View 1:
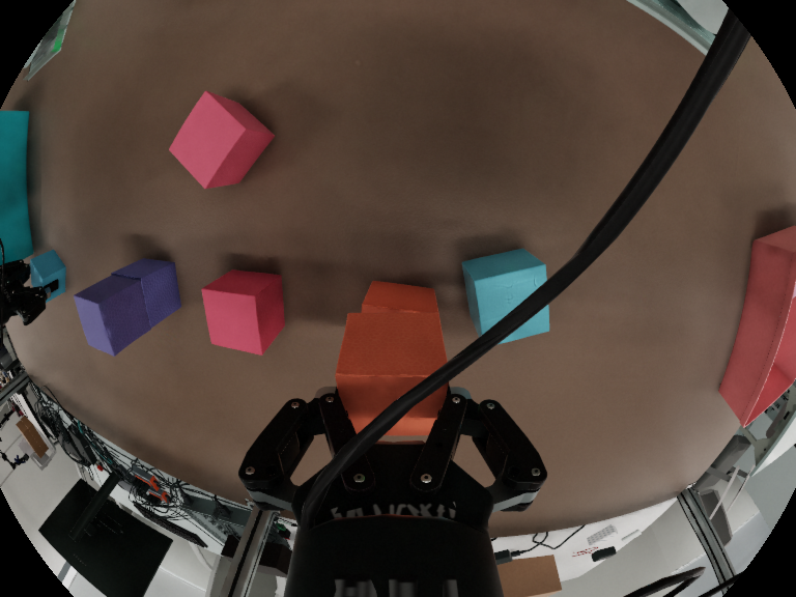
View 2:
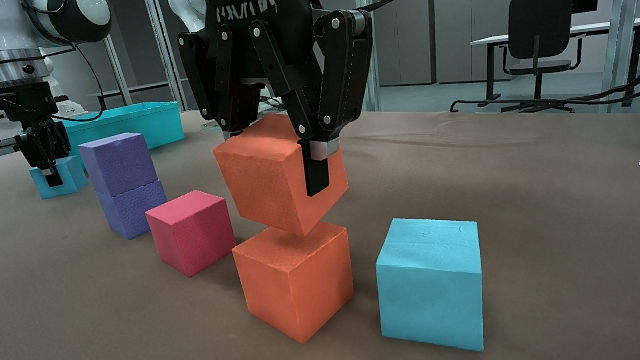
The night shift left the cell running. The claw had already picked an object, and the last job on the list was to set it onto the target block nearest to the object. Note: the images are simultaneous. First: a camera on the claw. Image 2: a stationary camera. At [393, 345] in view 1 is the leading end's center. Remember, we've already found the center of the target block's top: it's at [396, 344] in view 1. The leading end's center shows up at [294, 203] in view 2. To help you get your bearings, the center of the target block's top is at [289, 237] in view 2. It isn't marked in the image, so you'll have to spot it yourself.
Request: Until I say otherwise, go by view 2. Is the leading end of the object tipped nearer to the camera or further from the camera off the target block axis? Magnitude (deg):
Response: Further, 10 degrees

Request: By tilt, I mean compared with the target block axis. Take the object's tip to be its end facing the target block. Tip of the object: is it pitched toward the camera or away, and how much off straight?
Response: Away, 10°
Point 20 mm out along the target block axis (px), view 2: [284, 213]

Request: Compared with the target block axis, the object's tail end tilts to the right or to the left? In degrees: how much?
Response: Left, 4 degrees

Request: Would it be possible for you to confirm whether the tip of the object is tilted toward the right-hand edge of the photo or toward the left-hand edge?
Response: It is tilted toward the right-hand edge.

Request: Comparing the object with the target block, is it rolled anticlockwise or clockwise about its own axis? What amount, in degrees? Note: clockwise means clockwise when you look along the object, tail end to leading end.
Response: Anticlockwise, 6 degrees

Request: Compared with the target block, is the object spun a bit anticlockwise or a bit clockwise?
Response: anticlockwise
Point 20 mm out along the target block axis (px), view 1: [394, 358]
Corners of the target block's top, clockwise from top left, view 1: [361, 304], [439, 314], [426, 379], [357, 371]
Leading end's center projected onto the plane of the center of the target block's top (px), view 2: [299, 229]

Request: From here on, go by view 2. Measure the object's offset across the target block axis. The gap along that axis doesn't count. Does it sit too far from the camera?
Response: Yes.

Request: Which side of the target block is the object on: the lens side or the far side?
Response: the far side
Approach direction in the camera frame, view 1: [0.05, -0.39, 0.92]
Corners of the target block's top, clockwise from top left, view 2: [230, 248], [291, 212], [347, 227], [286, 272]
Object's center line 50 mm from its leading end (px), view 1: [393, 399]
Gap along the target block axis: 22 mm
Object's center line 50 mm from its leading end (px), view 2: [277, 143]
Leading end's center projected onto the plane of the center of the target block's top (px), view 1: [395, 330]
